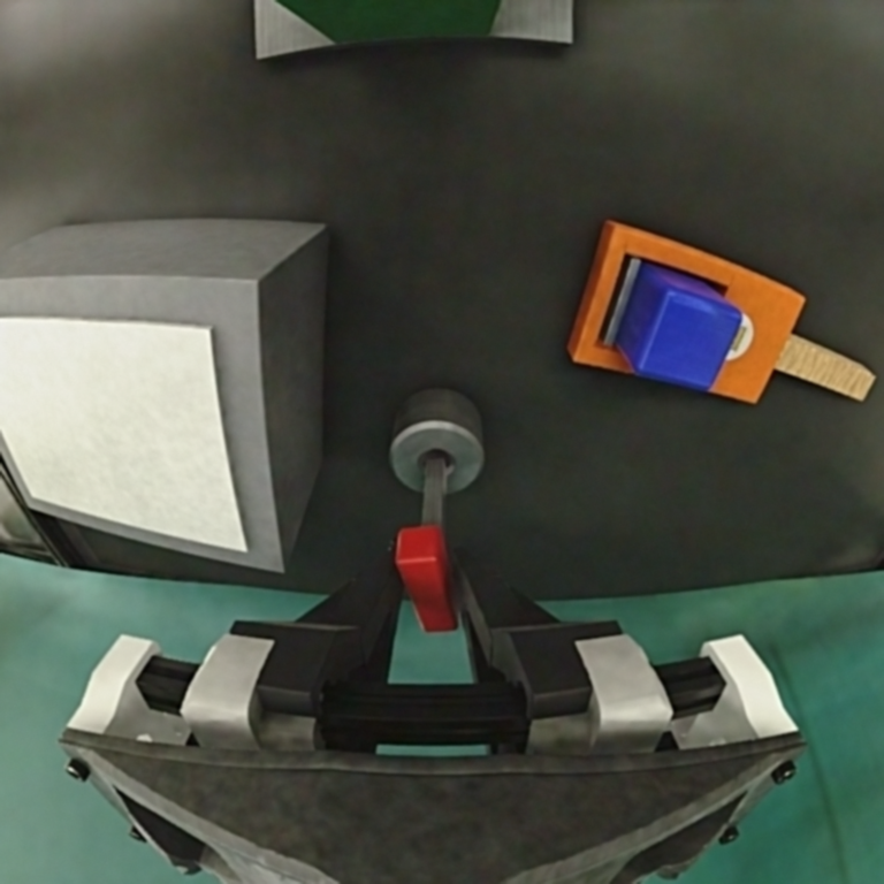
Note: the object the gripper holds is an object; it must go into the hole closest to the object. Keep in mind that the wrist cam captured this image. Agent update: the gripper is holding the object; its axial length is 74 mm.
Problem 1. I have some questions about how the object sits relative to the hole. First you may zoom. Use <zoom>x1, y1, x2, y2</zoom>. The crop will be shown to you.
<zoom>370, 410, 490, 530</zoom>
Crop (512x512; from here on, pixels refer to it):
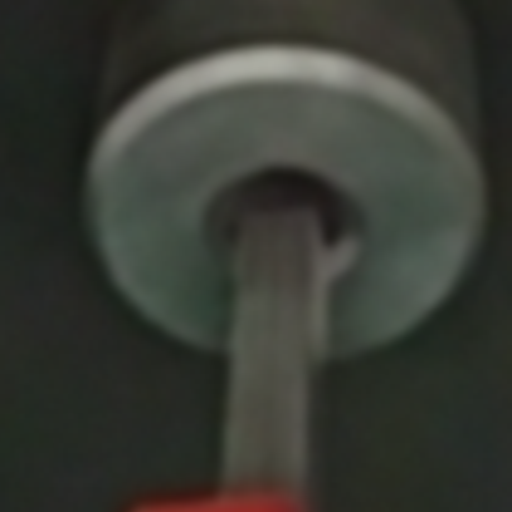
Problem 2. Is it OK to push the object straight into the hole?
Yes. It's lined up and straight, so push it straight in.
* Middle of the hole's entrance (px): [283, 228]
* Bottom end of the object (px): [285, 236]
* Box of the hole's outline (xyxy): [207, 169, 358, 285]
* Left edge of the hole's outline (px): [207, 224]
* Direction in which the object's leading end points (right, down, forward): [0.02, -0.60, 0.80]
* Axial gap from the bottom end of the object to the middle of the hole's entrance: 1.0 mm
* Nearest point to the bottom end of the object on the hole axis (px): [283, 234]
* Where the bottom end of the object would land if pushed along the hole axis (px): [285, 230]
